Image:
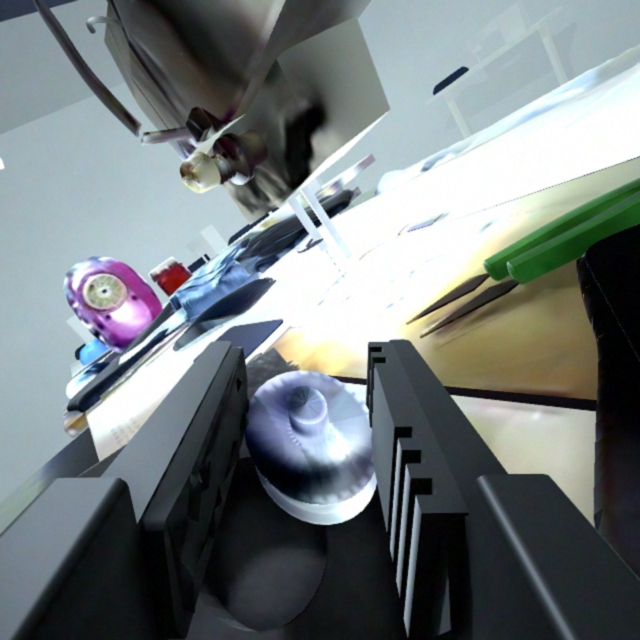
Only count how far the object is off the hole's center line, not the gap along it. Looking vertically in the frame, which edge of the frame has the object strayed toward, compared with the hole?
The top edge
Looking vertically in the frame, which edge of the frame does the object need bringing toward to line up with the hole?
The bottom edge
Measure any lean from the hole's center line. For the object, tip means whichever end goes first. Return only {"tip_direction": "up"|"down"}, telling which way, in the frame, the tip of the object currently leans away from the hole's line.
{"tip_direction": "down"}
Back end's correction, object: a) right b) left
b
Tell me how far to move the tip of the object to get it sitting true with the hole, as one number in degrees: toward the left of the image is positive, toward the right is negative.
-9°
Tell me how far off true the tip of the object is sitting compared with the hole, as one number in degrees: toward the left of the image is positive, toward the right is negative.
9°
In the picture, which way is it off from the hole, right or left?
right
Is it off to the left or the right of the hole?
right
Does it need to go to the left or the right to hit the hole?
left
